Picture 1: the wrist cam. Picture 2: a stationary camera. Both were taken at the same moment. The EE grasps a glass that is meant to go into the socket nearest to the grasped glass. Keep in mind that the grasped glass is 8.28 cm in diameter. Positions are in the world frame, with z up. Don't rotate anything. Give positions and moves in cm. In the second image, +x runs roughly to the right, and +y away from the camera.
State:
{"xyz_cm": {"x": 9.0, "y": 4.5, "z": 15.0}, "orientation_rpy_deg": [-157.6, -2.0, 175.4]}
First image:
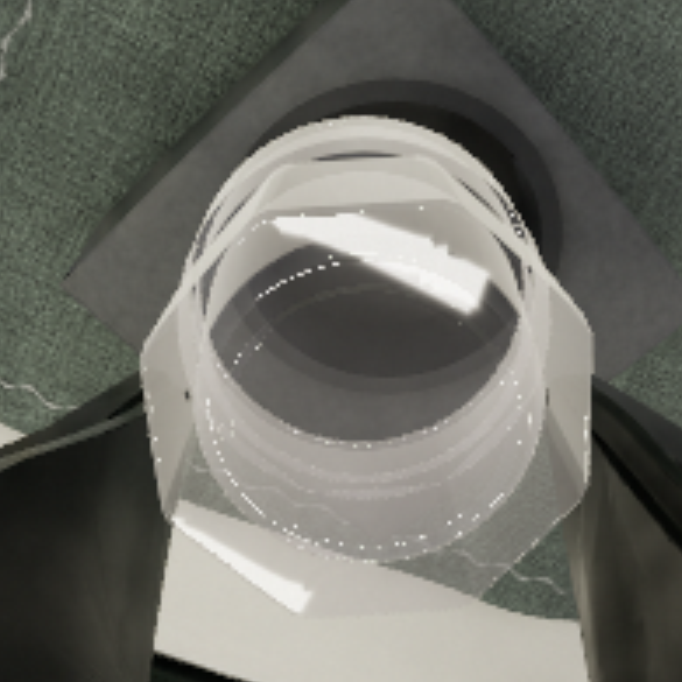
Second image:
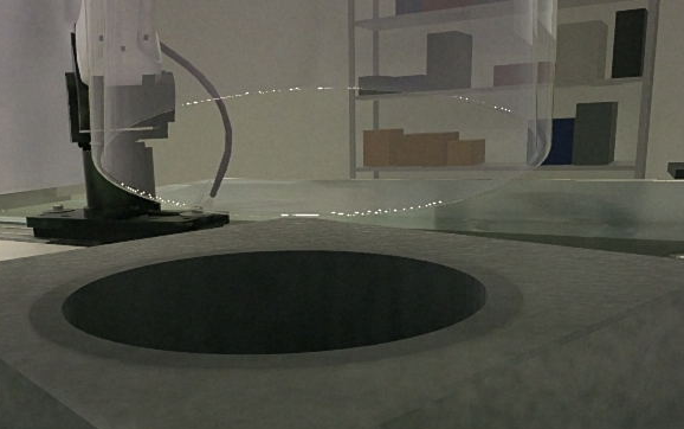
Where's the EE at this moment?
{"x": 9.0, "y": 4.5, "z": 15.0}
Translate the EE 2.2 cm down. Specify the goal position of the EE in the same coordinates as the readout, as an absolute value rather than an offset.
{"x": 9.0, "y": 4.5, "z": 12.8}
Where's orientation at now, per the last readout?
[-157.6, -2.0, 175.4]
